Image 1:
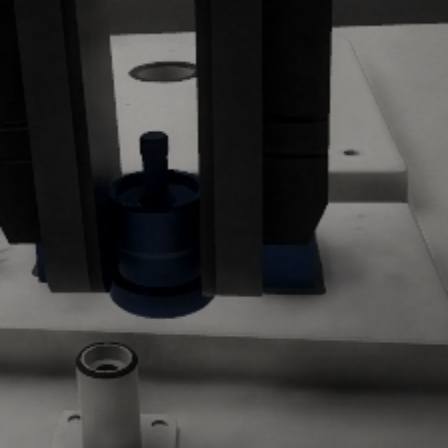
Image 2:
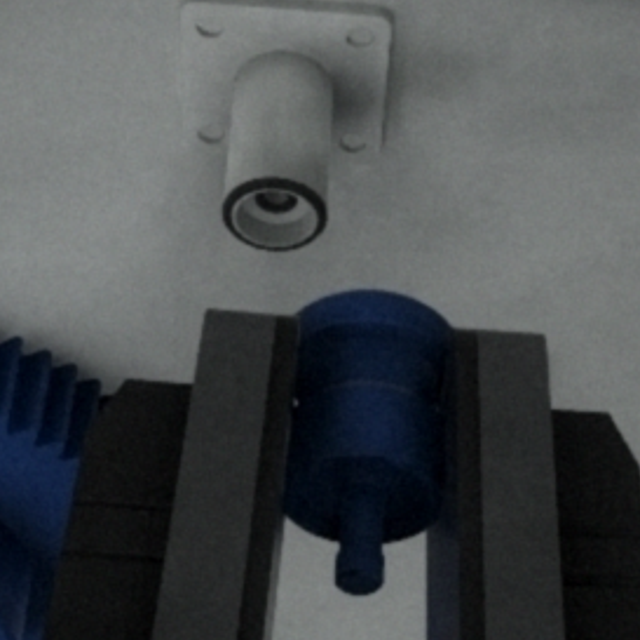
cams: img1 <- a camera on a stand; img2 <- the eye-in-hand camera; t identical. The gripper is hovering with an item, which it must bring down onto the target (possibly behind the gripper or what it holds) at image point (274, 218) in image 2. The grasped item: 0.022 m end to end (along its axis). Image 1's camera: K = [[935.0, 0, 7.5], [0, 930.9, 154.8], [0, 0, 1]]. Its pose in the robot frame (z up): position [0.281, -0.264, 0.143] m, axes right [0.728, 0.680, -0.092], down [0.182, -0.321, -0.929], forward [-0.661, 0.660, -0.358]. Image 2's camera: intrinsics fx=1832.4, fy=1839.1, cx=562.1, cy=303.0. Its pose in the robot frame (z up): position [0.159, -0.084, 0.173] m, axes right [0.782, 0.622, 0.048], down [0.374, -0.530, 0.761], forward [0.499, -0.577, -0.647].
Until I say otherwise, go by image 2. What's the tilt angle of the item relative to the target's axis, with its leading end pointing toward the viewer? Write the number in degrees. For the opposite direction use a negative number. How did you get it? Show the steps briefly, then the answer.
If it were straight, the item would be seen about 51° from end-on
It's seen about 52° from end-on
Its back end leans 52 - 51 = 1° away from the viewer, so its leading end points toward the viewer
Final answer: +1
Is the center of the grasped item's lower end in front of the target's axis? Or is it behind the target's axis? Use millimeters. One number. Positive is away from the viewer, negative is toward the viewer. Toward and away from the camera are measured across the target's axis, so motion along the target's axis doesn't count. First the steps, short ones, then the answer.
Image 2: leading end at (370, 342), target at (274, 218)
Image 1: leading end at (162, 291), target at (106, 357)
Let g be the gap along the axis, d the offset away from image 2's camera, and s the offset to the right in image 2
s ≈ 8.0 mm
In image 2 it looks 8.9 mm out along the axis: 0.73 g + 0.68 d - 0.02 s = 8.9
In image 1 it looks 7.9 mm out along the axis: 0.83 g - 0.55 d - 0.08 s = 7.9
Solving: g = 11.2 mm, d = 1.3 mm
Final answer: +1.3
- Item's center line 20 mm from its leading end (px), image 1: (154, 147)
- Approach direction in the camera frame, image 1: [0.09, 0.93, 0.36]
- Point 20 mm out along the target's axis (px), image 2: (259, 418)
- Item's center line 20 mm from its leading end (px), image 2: (359, 565)
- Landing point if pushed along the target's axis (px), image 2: (373, 235)
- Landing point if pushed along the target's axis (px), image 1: (165, 365)
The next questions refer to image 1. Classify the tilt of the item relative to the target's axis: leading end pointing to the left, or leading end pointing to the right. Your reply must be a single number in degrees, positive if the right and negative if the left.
+1
